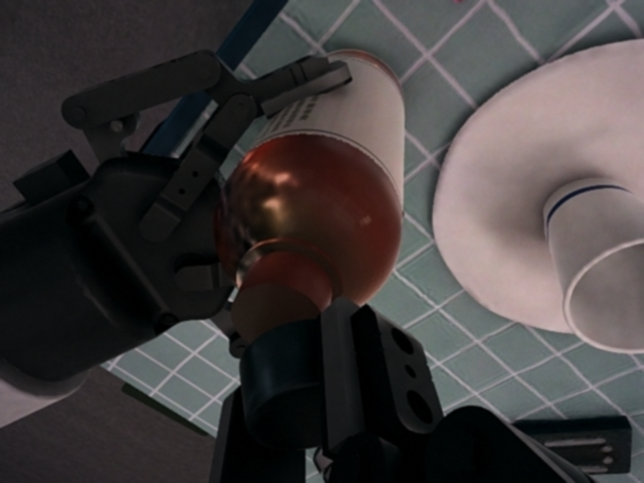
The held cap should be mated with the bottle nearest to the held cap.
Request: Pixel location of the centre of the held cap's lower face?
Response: (300, 358)
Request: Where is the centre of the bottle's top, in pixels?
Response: (277, 321)
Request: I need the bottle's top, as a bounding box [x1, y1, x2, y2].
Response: [230, 284, 324, 355]
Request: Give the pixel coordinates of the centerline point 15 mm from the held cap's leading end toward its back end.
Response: (312, 413)
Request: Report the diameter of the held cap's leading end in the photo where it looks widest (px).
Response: 124 px
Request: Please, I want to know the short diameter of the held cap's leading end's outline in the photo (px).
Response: 72 px
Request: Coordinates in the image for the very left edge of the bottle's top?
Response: (230, 308)
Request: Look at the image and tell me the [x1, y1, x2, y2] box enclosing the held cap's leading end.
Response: [238, 318, 359, 394]
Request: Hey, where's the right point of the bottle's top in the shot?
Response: (323, 335)
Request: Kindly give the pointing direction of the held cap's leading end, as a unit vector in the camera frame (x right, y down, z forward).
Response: [-0.21, -0.64, 0.74]
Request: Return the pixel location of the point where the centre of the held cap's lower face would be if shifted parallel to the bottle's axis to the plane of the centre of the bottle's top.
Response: (306, 337)
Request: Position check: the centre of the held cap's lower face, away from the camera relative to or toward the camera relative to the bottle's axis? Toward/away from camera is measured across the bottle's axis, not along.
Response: Away
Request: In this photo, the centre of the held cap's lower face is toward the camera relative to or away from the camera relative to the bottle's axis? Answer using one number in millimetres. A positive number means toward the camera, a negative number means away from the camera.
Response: -2.5
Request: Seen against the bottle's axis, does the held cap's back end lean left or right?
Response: Right
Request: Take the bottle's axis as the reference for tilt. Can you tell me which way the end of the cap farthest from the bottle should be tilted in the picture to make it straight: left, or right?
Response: Left
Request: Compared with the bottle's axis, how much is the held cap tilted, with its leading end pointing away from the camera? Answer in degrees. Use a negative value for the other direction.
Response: -2.6
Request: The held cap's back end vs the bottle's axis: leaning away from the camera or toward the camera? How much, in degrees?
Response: Away, 2.6°
